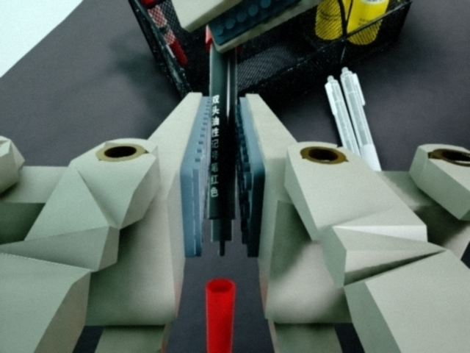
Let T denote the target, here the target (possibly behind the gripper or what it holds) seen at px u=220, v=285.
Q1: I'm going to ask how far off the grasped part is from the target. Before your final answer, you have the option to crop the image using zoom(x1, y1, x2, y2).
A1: zoom(140, 150, 320, 330)
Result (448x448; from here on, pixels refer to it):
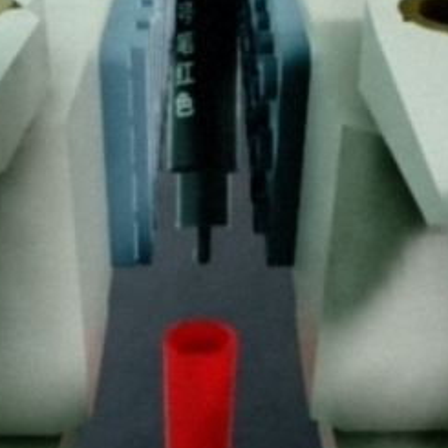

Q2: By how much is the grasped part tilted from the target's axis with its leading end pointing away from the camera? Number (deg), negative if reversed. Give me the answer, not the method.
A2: -25

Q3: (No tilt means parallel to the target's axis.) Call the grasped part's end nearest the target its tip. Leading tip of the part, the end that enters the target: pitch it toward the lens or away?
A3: Away

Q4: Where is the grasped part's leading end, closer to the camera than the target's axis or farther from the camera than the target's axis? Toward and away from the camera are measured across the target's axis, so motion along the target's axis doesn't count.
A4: Closer

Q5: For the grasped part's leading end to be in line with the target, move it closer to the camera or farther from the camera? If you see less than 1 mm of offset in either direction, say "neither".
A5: Farther

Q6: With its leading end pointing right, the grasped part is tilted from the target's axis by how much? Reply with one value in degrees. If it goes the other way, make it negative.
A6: 1
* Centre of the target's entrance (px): [199, 337]
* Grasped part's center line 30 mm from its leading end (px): [205, 33]
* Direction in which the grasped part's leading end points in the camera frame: [0.00, 0.96, -0.27]
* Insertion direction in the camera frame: [-0.02, 0.99, 0.15]
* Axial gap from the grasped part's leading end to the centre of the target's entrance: 12.9 mm
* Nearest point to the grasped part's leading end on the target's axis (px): [201, 246]
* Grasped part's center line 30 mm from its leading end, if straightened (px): [207, 22]
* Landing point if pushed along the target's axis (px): [201, 362]
